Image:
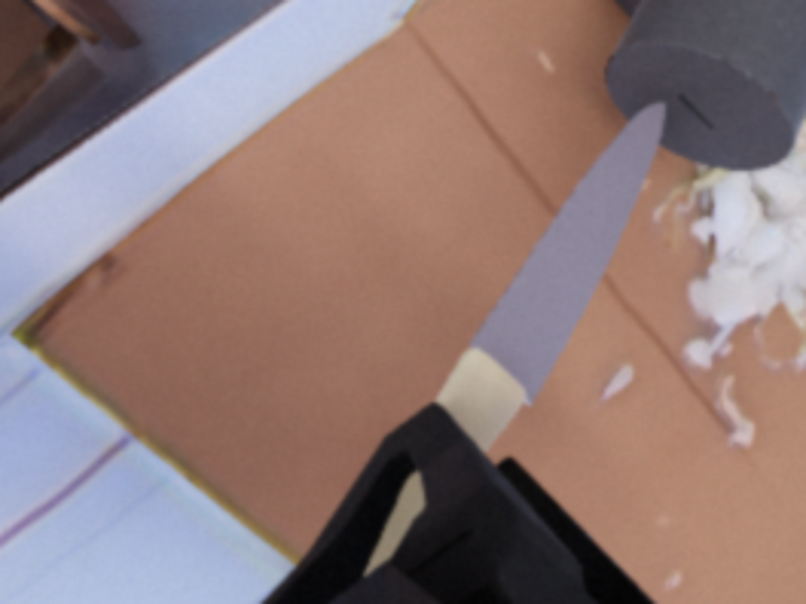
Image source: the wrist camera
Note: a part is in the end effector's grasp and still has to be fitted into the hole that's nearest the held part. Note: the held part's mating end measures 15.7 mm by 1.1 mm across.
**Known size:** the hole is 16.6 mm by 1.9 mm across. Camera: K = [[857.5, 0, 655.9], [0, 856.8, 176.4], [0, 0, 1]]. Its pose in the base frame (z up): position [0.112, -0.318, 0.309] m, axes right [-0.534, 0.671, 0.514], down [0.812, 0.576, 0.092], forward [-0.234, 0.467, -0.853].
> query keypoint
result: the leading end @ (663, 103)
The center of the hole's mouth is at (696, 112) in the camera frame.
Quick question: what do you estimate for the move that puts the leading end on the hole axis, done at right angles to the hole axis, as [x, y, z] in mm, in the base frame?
[-1.0, 10.0, 3.8]
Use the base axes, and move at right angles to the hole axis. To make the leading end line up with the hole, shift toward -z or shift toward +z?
+z
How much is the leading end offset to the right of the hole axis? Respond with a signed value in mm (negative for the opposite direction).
-11
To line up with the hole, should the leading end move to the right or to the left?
right
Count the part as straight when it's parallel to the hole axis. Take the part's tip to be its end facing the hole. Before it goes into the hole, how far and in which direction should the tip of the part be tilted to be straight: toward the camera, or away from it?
12° toward the camera
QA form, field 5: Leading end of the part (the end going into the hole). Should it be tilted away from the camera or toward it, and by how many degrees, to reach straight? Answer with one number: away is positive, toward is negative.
-12°
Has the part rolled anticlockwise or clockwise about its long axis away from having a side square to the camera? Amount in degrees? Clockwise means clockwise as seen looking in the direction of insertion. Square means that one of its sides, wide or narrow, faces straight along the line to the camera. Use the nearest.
Unclear from this view: probably between 41° clockwise and 13° clockwise. I'd look again from closer, or from another side.
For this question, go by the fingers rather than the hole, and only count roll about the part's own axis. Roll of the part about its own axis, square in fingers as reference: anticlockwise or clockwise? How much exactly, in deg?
Can't tell exactly from this view: somewhere between 20° clockwise and 8° anticlockwise. A closer look or another angle would help.
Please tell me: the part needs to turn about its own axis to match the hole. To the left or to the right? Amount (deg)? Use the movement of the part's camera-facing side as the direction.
Hard to tell from this view: somewhere between 25° left and 3° right. I'd look again from closer, or from another side.
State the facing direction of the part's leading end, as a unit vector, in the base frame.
[-0.91, 0.15, -0.39]
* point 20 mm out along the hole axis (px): (672, 163)
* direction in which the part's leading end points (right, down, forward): [0.39, -0.69, 0.62]
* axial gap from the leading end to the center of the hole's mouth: 3 mm
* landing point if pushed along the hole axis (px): (667, 94)
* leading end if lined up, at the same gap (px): (692, 120)
